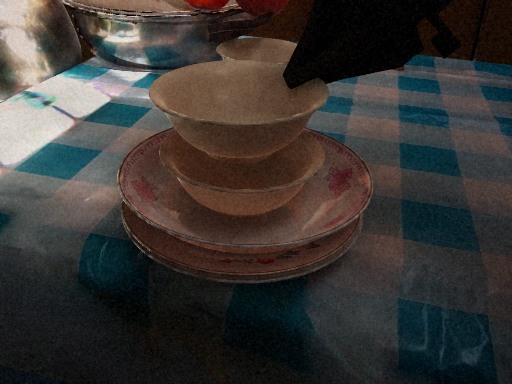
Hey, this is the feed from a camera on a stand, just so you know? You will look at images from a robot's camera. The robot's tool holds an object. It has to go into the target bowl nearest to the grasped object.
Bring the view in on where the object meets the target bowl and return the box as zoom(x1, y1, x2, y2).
zoom(80, 0, 380, 300)
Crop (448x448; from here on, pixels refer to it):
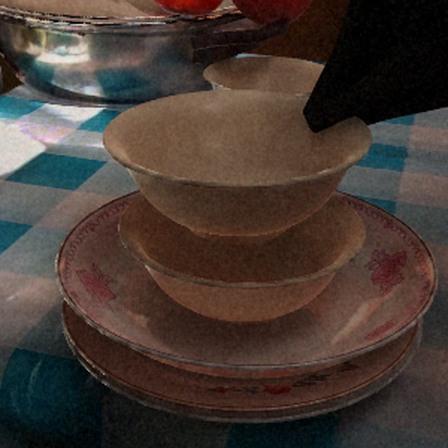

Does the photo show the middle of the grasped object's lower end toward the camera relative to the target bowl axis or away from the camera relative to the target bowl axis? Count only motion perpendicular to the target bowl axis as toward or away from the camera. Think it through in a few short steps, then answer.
Bottom at (238, 219), target bowl at (244, 221)
Gap along the axis ≈ 2.9 mm
Pushed straight in, it lands at (238, 225)
Its miss has a component of 3.6 px toward the camera
Scale that way ≈ 0.99 px/mm
Offset = 3.6 / 0.99 = 3.6 mm
=> toward
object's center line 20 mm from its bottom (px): (238, 179)
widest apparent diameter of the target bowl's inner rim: 227 px
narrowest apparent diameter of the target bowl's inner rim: 106 px
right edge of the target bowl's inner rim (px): (357, 224)
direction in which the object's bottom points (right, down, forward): [-0.01, 0.84, 0.54]
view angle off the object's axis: 63 deg
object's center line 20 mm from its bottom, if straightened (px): (239, 179)
